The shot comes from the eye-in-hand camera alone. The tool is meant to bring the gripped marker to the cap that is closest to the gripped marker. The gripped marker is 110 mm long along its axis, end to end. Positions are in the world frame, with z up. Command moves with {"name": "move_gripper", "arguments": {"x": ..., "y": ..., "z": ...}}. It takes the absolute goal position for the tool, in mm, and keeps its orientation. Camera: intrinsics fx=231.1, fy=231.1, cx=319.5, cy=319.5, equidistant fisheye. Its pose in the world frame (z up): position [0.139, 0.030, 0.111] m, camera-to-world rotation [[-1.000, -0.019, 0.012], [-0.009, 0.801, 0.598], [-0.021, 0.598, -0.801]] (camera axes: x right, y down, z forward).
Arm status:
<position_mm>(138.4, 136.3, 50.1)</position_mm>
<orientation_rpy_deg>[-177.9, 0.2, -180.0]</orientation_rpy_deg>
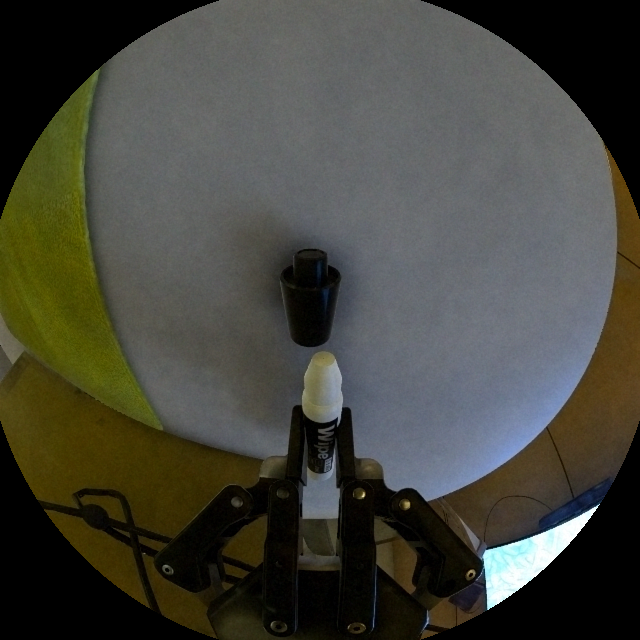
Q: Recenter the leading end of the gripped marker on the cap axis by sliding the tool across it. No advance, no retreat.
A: {"name": "move_gripper", "arguments": {"x": 143.6, "y": 136.1, "z": 42.1}}
